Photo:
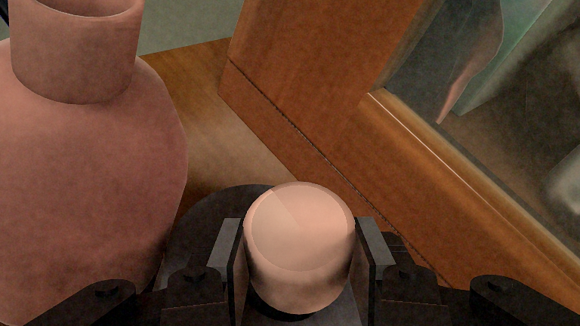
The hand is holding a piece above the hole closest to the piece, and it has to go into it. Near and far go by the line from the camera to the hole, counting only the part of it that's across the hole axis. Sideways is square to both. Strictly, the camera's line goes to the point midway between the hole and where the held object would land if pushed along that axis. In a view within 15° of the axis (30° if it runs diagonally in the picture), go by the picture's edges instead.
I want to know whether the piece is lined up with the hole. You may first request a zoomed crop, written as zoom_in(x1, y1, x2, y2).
zoom_in(160, 96, 390, 326)
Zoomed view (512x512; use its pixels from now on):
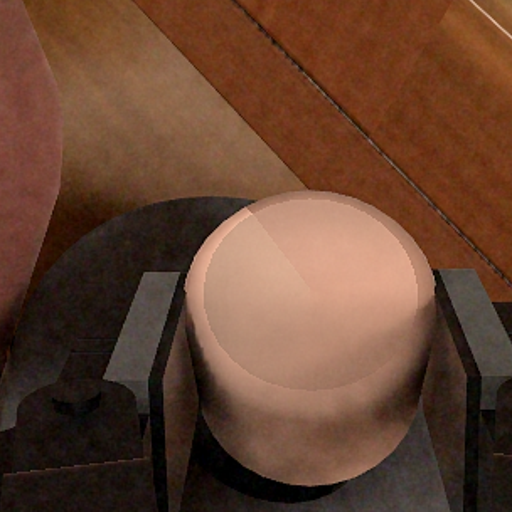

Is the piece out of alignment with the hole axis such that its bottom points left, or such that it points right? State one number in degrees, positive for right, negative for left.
13

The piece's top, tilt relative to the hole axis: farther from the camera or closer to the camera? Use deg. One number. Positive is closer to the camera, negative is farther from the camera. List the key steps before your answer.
Bottom at [308, 374]
20 mm back along its center line: [310, 315]
If it were straight, that would be at [360, 300]
The difference has a component of 33.8 px closer to the camera
At about 5.51 px/mm, that's 33.8 / 5.51 = 6.1 mm
Its top leans asin(6.1 / 20) = 18° that way, so its bottom points farther from the camera
So: 18

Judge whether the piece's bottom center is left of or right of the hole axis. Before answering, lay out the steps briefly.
Bottom at [308, 374], hole at [271, 396]
Gap along the axis ≈ 8.3 mm
Pushed straight in, it lands at [289, 401]
Its miss has a component of 17.6 px right
Scale that way ≈ 6.5 px/mm
Offset = 17.6 / 6.5 = 2.7 mm
So: Right
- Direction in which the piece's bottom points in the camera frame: [0.01, 0.57, 0.82]
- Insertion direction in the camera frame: [-0.34, 0.65, 0.68]
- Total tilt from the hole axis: 22 degrees
